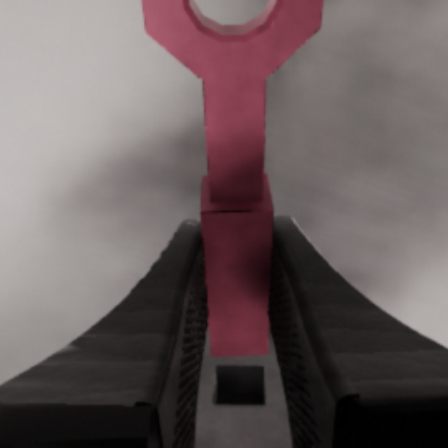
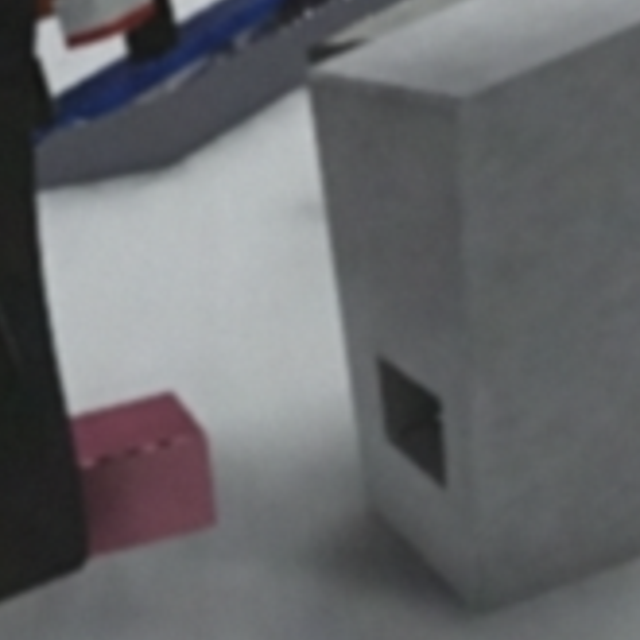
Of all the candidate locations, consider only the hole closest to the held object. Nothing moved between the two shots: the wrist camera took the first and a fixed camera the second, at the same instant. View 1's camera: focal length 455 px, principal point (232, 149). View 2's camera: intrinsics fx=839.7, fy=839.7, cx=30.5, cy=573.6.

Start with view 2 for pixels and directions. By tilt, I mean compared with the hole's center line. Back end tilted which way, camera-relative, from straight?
Toward the camera.
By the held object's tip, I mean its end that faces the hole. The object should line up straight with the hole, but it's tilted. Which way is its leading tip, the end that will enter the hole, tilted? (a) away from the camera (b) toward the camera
a
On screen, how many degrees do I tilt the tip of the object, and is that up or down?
7°, up
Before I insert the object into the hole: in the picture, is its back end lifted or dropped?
Lifted
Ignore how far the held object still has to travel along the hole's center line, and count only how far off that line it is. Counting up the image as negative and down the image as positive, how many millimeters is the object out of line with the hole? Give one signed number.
-7 mm
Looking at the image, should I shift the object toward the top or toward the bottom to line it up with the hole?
Shift it toward the bottom of the image.
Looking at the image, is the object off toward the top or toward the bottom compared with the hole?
It's off toward the top of the image.
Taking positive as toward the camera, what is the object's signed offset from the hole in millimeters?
+4 mm
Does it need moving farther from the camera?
Yes.
